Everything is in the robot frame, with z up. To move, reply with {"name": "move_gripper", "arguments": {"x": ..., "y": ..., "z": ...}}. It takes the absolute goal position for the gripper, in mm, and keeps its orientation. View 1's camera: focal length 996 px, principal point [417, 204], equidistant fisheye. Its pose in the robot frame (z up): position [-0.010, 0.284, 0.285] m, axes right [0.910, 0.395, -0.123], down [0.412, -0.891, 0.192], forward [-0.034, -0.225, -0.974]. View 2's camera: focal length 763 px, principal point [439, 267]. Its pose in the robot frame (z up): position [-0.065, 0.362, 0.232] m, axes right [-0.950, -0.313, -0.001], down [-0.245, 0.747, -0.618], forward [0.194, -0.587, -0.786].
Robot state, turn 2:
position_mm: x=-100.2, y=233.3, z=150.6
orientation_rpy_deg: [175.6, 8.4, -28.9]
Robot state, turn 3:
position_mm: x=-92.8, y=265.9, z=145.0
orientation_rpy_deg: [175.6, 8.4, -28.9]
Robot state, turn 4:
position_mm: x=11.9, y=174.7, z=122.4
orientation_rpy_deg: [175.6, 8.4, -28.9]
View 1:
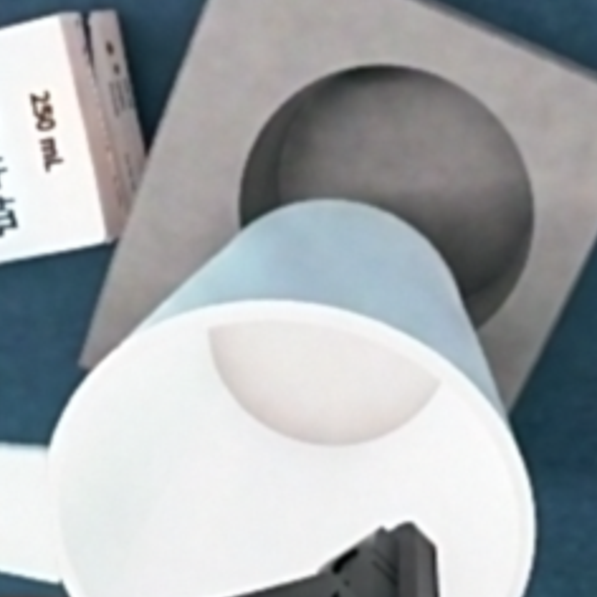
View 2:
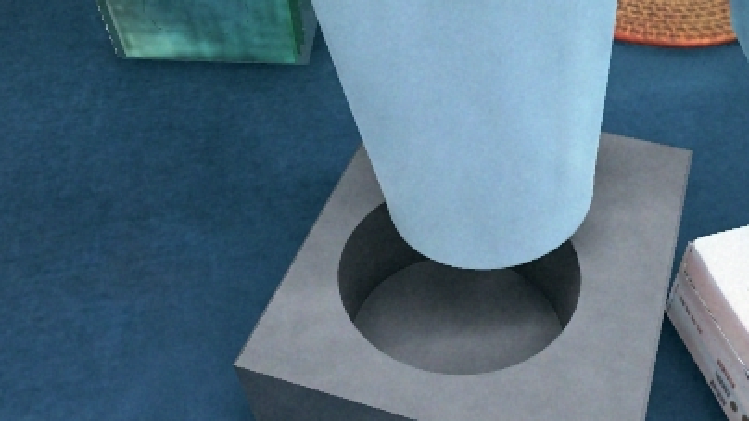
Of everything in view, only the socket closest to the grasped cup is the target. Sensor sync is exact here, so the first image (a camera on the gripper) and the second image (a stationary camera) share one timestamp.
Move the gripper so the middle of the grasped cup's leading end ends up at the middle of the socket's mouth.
{"name": "move_gripper", "arguments": {"x": 12.2, "y": 206.0, "z": 117.8}}
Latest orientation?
[175.6, 8.4, -28.9]
